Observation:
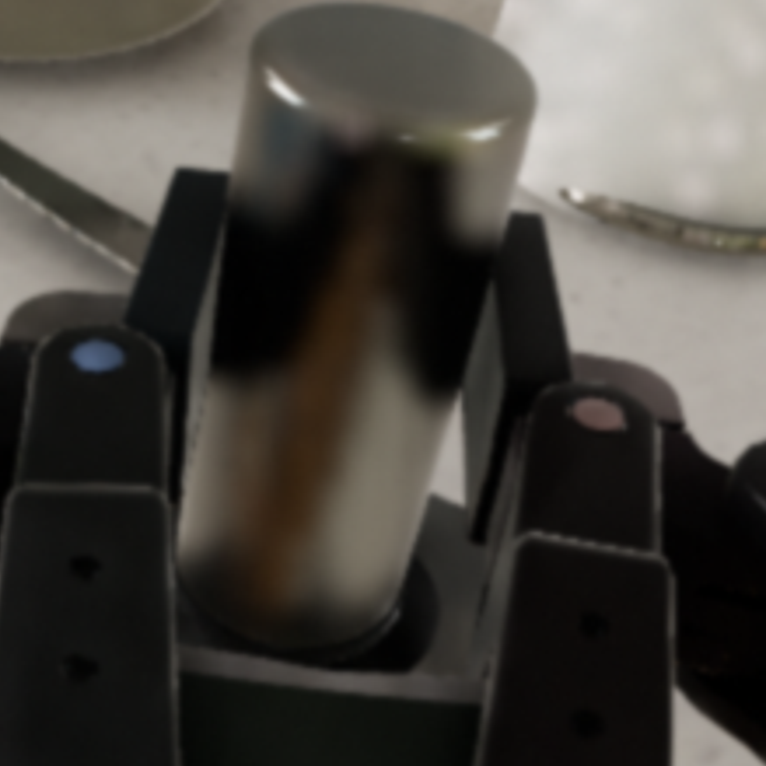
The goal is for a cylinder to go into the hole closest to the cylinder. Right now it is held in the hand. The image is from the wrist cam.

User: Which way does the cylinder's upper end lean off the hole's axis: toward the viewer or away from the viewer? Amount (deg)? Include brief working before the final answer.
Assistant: Leading end at (285, 577)
50 mm back along its center line: (347, 297)
If it were straight, that would be at (337, 312)
The difference has a component of 17.7 px away from the viewer
At about 5.38 px/mm, that's 17.7 / 5.38 = 3.3 mm
Its upper end leans asin(3.3 / 50) = 4° that way, so its leading end points toward the viewer
Final answer: away, 4°
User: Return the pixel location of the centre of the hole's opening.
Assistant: (323, 599)
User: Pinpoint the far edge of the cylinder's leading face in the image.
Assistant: (303, 500)
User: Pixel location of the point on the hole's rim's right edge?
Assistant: (439, 620)
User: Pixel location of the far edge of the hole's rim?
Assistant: (339, 515)
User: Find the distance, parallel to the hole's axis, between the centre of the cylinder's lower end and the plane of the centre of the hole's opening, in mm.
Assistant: 3.5 mm
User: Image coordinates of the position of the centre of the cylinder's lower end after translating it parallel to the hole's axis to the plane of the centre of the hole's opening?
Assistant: (282, 592)
